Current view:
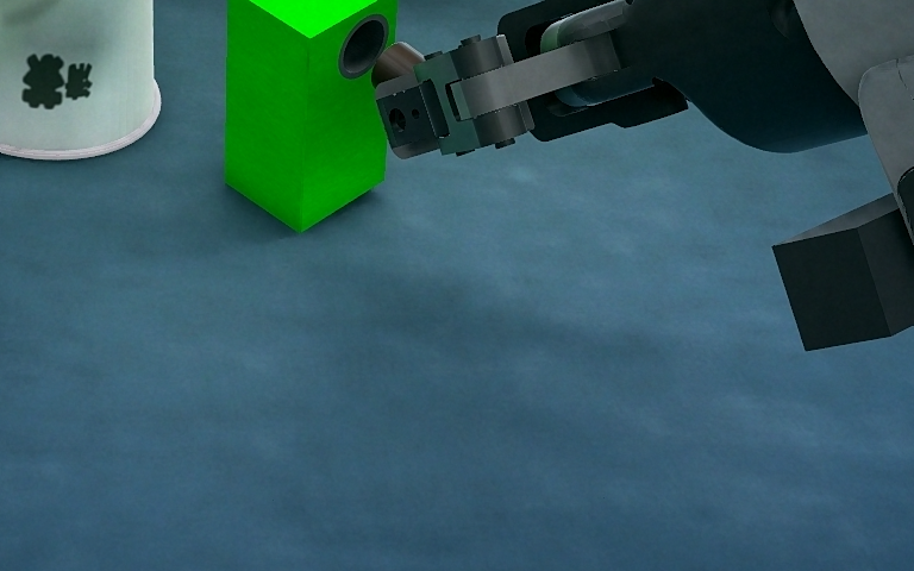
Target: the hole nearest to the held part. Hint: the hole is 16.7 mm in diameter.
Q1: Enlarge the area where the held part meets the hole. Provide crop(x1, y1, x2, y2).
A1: crop(310, 0, 430, 120)
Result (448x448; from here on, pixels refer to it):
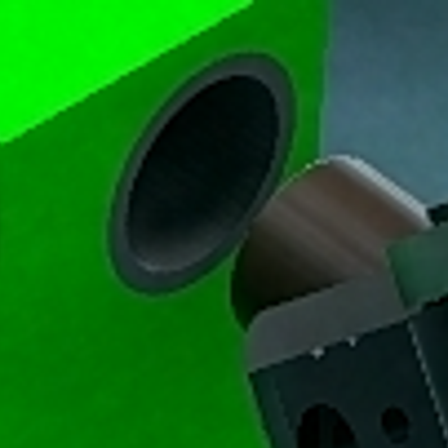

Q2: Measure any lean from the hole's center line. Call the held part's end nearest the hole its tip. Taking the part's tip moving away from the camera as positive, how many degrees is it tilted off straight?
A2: 4°

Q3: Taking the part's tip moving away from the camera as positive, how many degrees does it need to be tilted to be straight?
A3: -4°

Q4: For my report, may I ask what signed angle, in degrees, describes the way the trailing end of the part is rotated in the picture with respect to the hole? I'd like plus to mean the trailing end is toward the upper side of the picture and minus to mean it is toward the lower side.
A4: -3°

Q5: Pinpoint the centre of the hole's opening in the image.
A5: (202, 174)

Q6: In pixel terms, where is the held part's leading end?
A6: (305, 247)

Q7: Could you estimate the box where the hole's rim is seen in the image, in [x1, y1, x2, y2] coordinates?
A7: [125, 74, 278, 272]

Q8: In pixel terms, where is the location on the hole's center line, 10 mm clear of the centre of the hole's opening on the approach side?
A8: (297, 233)

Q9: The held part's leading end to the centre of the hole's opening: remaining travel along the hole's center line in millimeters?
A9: 10.8 mm

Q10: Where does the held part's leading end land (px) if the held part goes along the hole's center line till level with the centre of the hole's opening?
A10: (202, 182)

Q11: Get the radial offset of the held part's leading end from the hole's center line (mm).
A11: 0.9 mm

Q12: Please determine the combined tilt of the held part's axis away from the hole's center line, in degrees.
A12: 4°
